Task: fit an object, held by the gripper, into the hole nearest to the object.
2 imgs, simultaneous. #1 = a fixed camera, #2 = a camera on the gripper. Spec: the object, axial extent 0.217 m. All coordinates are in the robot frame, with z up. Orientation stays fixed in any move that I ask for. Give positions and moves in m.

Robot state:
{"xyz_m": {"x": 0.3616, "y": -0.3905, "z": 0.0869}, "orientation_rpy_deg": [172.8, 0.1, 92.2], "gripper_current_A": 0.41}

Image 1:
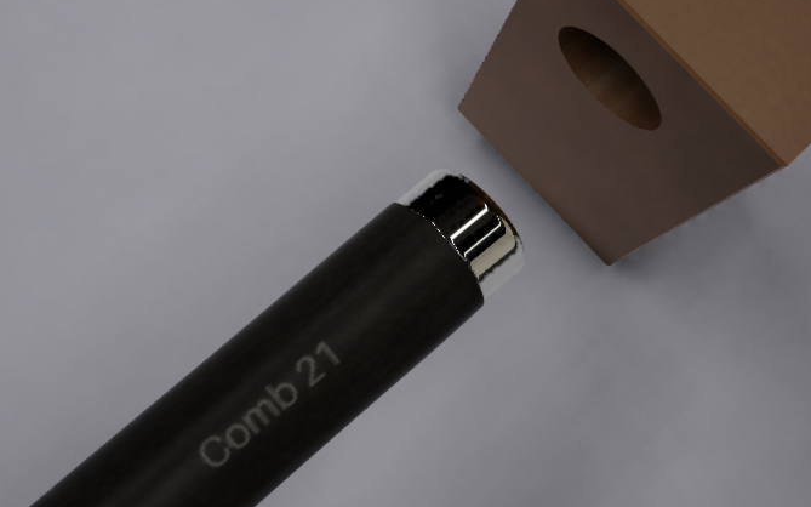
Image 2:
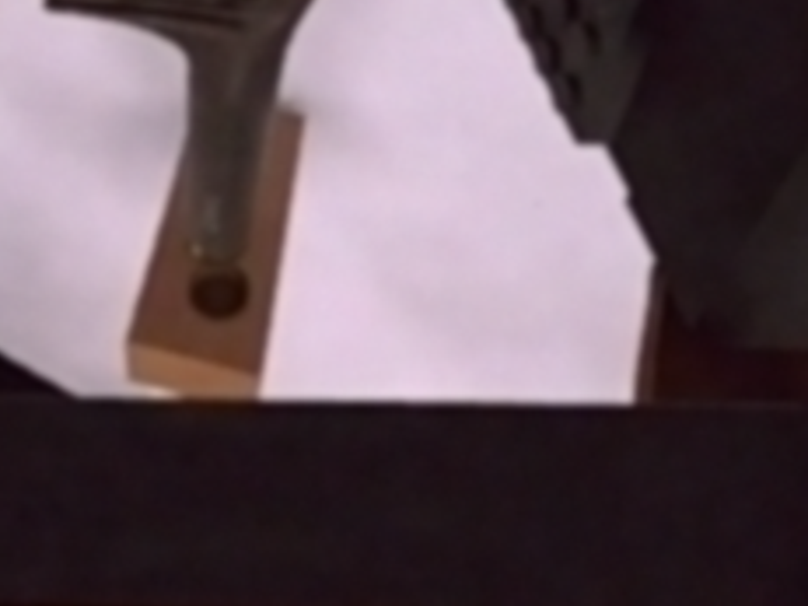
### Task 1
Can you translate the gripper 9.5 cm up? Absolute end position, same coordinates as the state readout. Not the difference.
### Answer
{"x": 0.3616, "y": -0.3905, "z": 0.1819}

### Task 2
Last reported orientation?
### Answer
[172.8, 0.1, 92.2]
